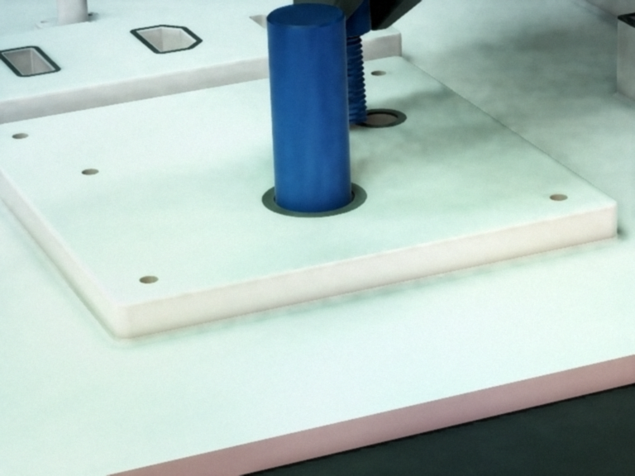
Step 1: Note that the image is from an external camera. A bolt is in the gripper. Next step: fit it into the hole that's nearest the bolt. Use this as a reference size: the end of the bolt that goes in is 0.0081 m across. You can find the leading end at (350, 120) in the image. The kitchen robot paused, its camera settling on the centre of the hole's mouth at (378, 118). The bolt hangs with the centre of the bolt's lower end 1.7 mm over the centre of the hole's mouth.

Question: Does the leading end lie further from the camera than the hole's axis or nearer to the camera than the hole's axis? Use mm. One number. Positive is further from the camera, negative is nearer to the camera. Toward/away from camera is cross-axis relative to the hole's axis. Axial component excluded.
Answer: -5
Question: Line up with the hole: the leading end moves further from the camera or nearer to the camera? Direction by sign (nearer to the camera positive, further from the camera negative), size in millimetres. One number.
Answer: -5
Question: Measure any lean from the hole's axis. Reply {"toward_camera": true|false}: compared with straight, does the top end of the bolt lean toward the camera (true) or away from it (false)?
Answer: {"toward_camera": false}
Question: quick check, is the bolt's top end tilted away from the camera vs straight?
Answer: yes
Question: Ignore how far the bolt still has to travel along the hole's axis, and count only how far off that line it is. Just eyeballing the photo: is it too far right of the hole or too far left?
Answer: It's too far left.
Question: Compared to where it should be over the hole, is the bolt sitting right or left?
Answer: left
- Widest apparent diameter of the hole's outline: 38 px
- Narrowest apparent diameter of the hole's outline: 13 px
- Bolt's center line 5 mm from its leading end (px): (348, 98)
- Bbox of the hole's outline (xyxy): [360, 111, 397, 124]
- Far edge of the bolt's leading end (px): (350, 115)
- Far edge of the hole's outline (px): (378, 111)
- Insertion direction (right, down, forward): [0.04, 0.92, 0.39]
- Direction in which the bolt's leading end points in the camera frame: [0.08, 0.96, 0.28]
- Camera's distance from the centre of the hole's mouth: 54.2 cm
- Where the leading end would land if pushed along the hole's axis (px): (350, 127)
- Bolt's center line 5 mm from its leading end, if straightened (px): (349, 99)
